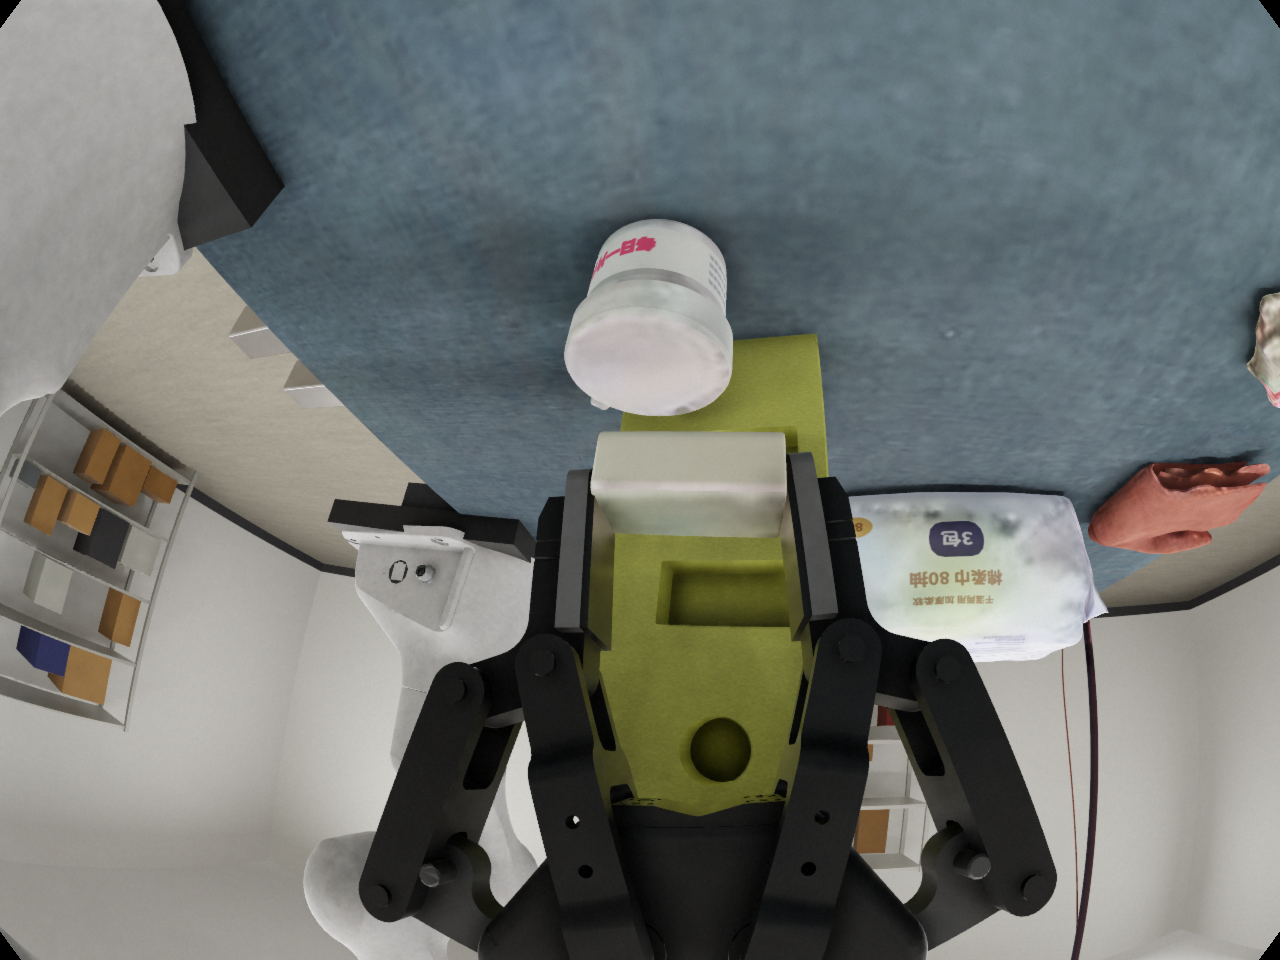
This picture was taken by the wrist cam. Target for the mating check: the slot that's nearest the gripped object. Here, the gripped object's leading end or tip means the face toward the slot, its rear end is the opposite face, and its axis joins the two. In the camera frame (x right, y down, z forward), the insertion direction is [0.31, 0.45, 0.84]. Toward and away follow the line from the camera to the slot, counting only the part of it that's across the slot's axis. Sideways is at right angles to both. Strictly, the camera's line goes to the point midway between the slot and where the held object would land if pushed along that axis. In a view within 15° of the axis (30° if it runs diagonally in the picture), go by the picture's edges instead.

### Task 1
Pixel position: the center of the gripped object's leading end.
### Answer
(696, 509)

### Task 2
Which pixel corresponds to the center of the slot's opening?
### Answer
(727, 592)

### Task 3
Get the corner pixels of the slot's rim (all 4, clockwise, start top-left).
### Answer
(661, 560), (799, 559), (798, 626), (655, 624)

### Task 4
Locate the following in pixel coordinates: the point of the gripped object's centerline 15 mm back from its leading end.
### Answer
(692, 481)

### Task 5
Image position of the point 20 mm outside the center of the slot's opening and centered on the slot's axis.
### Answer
(715, 575)

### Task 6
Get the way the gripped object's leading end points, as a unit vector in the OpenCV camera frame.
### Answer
[0.16, 0.47, 0.87]

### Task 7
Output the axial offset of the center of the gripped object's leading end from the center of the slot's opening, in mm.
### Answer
48

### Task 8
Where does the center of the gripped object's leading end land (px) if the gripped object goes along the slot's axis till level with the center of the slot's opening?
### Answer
(728, 567)

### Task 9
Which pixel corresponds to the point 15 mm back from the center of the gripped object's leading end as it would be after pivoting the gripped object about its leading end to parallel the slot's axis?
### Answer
(681, 482)

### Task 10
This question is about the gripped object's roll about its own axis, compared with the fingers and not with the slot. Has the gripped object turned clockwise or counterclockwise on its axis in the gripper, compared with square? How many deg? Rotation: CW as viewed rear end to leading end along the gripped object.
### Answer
6° clockwise

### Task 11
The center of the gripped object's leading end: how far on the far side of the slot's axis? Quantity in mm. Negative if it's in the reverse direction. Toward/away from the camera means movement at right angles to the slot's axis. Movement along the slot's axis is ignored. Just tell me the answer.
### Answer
7

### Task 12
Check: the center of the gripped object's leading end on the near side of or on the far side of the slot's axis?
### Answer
Far side

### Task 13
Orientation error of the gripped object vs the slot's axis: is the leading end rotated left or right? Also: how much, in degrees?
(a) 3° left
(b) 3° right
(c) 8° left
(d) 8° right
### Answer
c

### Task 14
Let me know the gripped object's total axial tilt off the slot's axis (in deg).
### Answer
9

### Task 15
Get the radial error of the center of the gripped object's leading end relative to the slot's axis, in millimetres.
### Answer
9
